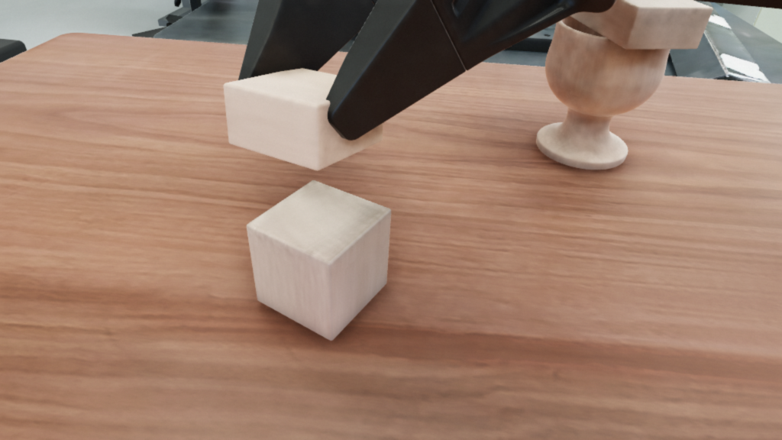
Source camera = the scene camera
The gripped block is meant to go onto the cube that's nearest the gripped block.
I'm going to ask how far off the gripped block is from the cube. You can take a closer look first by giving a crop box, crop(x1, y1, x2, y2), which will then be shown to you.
crop(160, 60, 420, 320)
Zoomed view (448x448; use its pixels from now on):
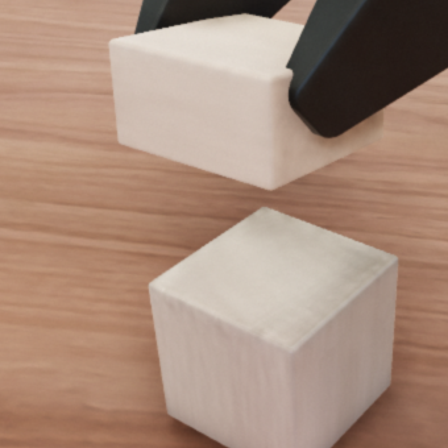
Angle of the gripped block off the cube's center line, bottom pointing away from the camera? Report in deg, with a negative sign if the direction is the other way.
-8
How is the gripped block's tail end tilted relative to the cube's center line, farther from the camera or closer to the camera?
farther
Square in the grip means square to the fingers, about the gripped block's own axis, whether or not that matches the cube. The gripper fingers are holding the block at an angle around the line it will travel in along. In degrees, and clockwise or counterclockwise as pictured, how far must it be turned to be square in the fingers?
10 degrees, clockwise
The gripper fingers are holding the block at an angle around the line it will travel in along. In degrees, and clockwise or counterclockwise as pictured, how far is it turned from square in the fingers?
10 degrees, counterclockwise
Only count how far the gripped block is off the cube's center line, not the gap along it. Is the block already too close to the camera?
No
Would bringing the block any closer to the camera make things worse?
No
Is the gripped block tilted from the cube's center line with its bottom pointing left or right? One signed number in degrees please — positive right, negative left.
-2
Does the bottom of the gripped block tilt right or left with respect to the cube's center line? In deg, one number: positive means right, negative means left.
-2
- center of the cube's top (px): (276, 268)
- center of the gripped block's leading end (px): (254, 142)
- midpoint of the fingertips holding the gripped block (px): (237, 98)
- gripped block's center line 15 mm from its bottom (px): (253, 43)
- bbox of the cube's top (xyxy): [144, 202, 401, 351]
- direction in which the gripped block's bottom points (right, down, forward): [-0.06, 0.88, 0.46]
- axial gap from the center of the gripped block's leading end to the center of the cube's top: 19.3 mm
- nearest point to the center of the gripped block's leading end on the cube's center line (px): (271, 161)
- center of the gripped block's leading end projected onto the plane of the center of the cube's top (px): (261, 247)
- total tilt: 8°
